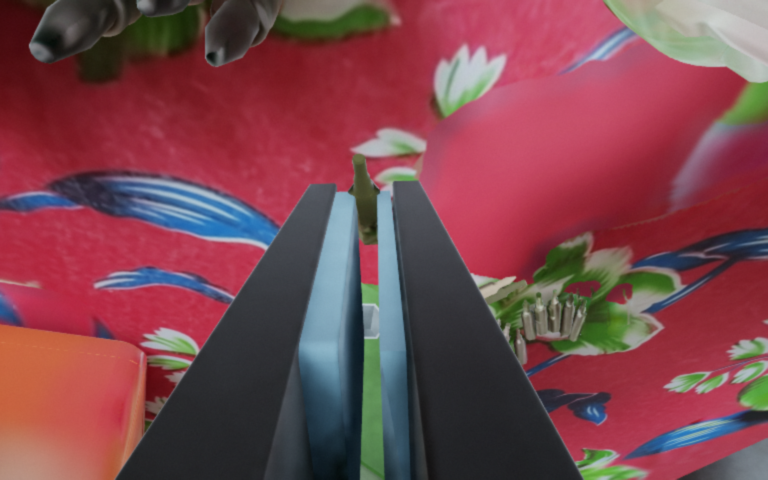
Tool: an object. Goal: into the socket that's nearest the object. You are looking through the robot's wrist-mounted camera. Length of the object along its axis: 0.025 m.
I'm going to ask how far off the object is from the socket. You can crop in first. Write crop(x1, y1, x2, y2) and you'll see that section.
crop(220, 70, 530, 380)
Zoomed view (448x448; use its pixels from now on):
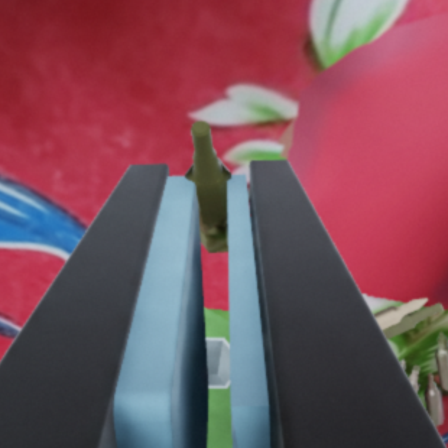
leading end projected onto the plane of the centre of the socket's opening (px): (207, 345)
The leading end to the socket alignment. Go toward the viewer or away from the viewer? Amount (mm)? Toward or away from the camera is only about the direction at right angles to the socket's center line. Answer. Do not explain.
toward, 3 mm
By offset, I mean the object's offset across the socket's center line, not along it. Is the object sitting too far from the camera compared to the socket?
Yes
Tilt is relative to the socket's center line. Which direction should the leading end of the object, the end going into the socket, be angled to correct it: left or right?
left
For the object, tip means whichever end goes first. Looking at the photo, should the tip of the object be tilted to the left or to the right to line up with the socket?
To the left.
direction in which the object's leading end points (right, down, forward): [0.04, 0.40, 0.91]
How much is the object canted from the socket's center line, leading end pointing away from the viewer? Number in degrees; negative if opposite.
10
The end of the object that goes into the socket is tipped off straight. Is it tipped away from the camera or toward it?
away
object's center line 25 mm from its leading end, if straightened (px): (234, 92)
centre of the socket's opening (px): (207, 362)
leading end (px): (218, 240)
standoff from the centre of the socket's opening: 32 mm
